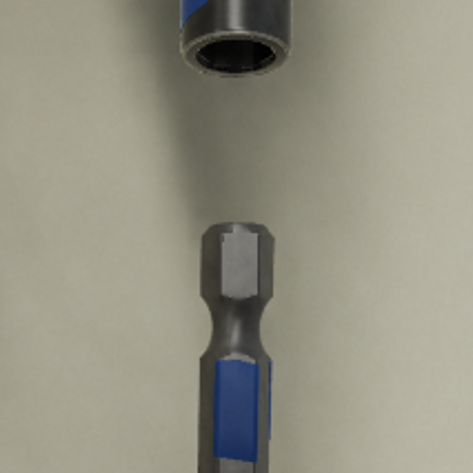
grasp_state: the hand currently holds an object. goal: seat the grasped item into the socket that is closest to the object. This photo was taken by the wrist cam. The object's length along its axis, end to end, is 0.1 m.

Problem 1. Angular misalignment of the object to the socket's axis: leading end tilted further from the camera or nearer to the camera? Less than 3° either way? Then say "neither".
Nearer
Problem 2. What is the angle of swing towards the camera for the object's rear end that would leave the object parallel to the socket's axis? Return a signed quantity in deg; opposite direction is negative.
7.6
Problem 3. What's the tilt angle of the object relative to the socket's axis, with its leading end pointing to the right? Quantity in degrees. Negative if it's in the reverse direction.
0.2
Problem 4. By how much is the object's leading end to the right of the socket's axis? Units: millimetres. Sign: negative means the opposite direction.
0
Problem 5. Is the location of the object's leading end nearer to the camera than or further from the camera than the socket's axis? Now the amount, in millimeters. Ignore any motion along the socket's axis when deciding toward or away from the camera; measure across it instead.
3 mm further
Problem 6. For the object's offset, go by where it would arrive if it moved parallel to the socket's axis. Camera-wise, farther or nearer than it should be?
Farther
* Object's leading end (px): (238, 225)
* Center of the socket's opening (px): (236, 56)
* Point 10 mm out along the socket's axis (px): (234, 164)
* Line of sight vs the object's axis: 83.6°
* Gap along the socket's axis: 15 mm
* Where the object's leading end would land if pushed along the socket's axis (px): (240, 68)
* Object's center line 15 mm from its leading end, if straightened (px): (235, 381)
